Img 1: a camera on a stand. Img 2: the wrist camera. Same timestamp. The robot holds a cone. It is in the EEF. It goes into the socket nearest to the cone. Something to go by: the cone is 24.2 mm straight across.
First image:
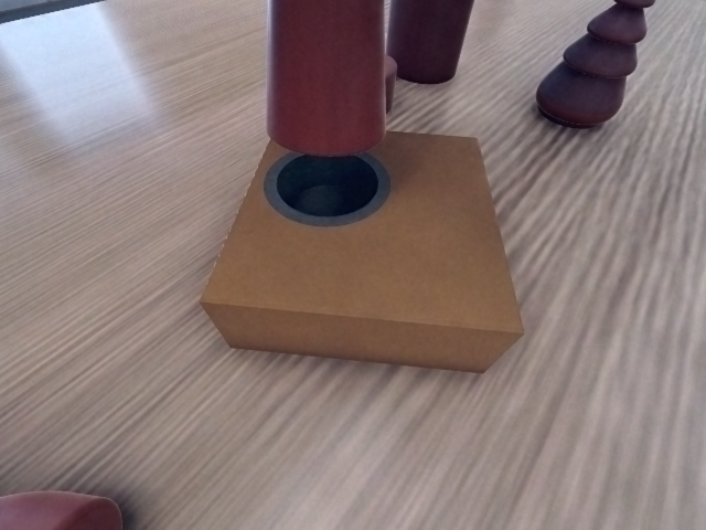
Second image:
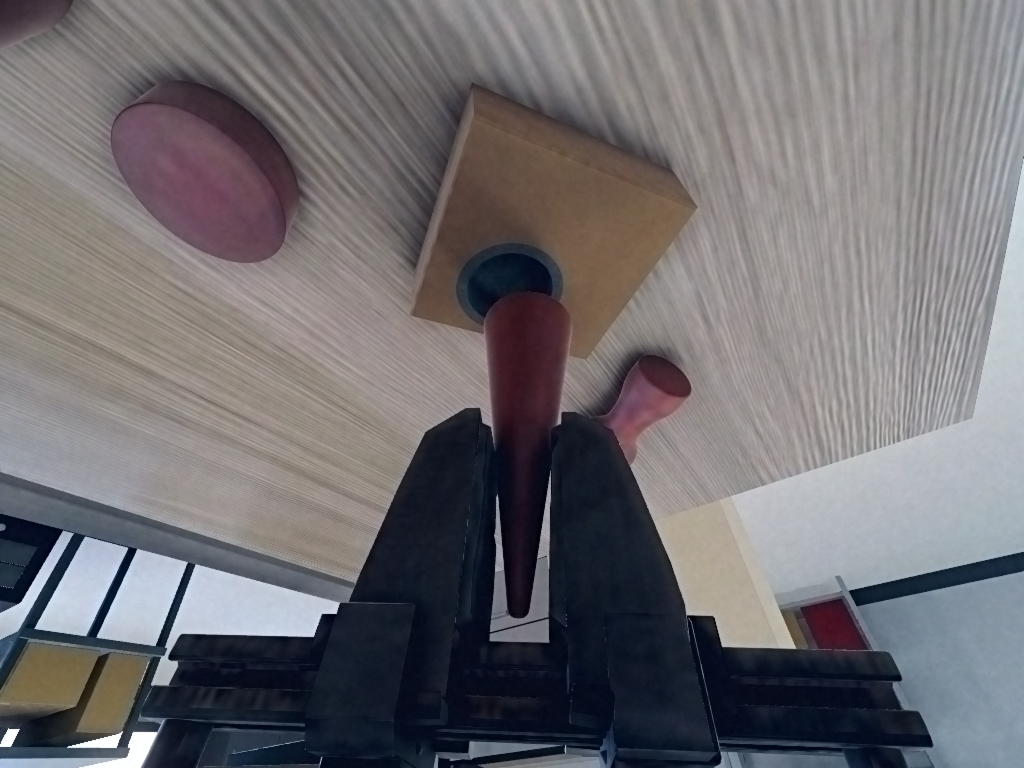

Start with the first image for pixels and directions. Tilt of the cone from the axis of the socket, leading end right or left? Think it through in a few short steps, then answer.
Leading end at (326, 128)
10 mm back along its center line: (326, 74)
If it were straight, that would be at (324, 77)
The difference has a component of 2.3 px right
At about 5.52 px/mm, that's 2.3 / 5.52 = 0.4 mm
Its back end leans asin(0.4 / 10) = 2° that way, so its leading end points left
Final answer: Left
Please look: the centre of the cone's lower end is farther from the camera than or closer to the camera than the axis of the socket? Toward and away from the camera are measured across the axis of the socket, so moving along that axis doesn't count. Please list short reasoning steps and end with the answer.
The first image: leading end at (326, 128), socket at (327, 180)
The second image: leading end at (527, 328), socket at (510, 290)
Let g be the gap along the axis, d the offset away from the first image's camera, and s the offset to the right in the first image
s ≈ 0.2 mm
In the first image it looks 10.3 mm out along the axis: 0.78 g + 0.62 d = 10.3
In the second image it looks 3.6 mm across the axis (right is positive): -0.95 d + 0.31 s = 3.6
Solving: g = 16.2 mm, d = -3.7 mm
Final answer: Closer
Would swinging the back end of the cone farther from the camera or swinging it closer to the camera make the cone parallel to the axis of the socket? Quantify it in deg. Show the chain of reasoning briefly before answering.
If it were straight, the cone would be seen about 59° from end-on
It's seen about 67° from end-on
Its back end leans 67 - 59 = 8° farther from the camera, so its leading end points closer to the camera
Final answer: Closer, 8°
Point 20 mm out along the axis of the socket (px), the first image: (324, 101)
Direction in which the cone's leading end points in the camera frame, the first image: [-0.06, 0.70, 0.71]
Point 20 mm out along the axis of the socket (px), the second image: (515, 336)
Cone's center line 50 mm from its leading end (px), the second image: (524, 484)
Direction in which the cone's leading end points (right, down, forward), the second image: [0.04, -0.70, 0.71]
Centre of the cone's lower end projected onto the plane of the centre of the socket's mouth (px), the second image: (522, 291)
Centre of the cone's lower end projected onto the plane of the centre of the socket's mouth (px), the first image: (329, 190)
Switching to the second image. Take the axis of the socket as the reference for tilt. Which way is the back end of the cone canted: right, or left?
It's canted left.
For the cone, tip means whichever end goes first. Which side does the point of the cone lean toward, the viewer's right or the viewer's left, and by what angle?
The viewer's right, 6°
